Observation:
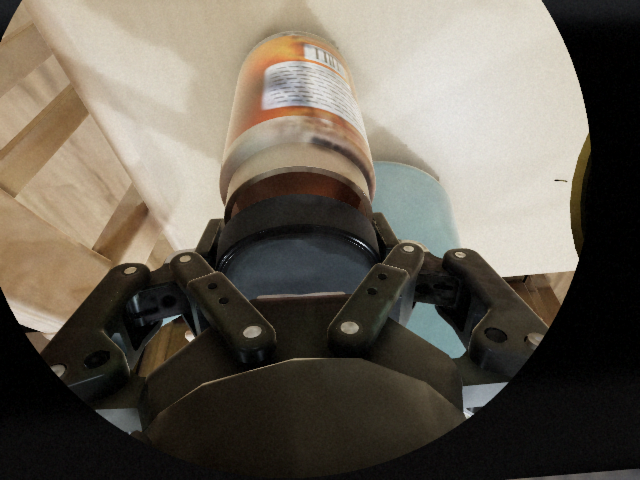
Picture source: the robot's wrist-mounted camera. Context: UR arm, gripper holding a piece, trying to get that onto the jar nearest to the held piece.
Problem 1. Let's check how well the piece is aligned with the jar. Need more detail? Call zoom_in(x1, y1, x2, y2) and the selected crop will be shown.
zoom_in(190, 110, 480, 400)
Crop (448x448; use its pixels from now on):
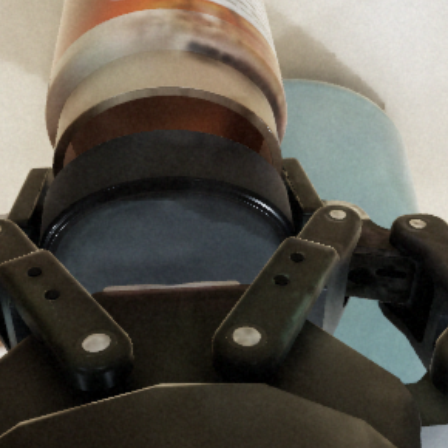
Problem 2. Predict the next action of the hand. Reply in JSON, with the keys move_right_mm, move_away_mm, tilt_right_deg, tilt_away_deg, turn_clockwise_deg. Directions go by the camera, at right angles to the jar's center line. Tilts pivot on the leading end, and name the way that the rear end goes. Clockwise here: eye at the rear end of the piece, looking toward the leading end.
{"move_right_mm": 0.6, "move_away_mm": -15.0, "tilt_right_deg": -1, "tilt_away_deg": 0, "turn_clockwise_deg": 0}
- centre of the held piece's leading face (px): [167, 218]
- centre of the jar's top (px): [169, 177]
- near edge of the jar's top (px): [167, 85]
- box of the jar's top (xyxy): [51, 86, 283, 245]
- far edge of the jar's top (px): [170, 245]
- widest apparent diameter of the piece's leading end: 244 px
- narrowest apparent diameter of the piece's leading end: 154 px
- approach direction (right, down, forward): [-0.05, -0.76, 0.65]
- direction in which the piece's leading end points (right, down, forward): [-0.07, -0.76, 0.64]
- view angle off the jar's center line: 47°
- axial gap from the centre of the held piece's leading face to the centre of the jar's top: 3 mm
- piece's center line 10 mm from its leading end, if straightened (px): [168, 245]
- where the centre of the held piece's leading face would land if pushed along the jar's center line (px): [167, 210]
